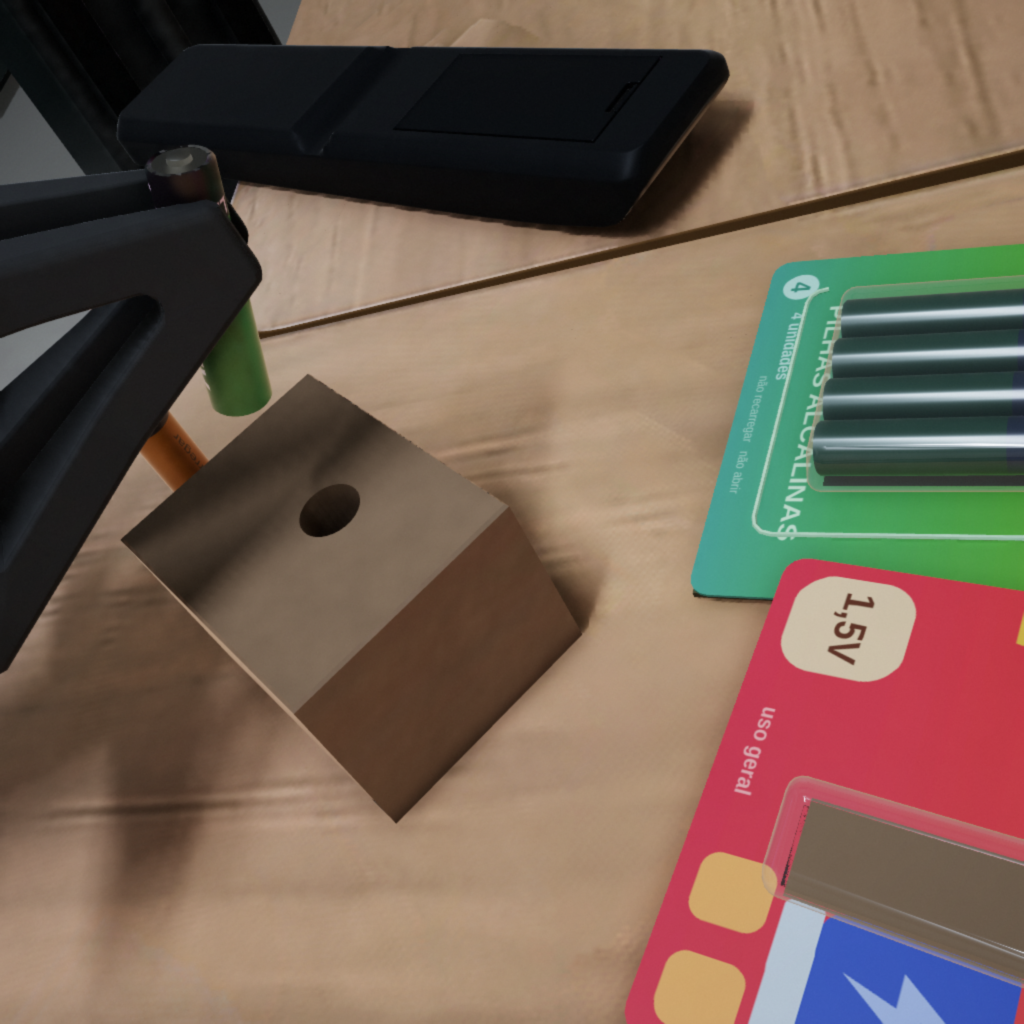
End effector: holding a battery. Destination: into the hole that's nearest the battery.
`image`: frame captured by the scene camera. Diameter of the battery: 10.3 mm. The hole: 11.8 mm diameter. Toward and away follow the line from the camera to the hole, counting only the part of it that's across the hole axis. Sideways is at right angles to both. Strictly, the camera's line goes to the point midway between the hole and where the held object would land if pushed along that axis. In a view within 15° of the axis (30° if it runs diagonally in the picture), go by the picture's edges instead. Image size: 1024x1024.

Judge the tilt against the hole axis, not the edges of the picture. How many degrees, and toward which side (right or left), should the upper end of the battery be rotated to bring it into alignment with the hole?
17.6° to the left
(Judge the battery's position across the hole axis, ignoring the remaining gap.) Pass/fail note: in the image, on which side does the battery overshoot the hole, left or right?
Left
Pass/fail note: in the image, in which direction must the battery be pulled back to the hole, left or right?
Right
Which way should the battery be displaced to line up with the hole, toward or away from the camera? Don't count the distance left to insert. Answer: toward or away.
toward
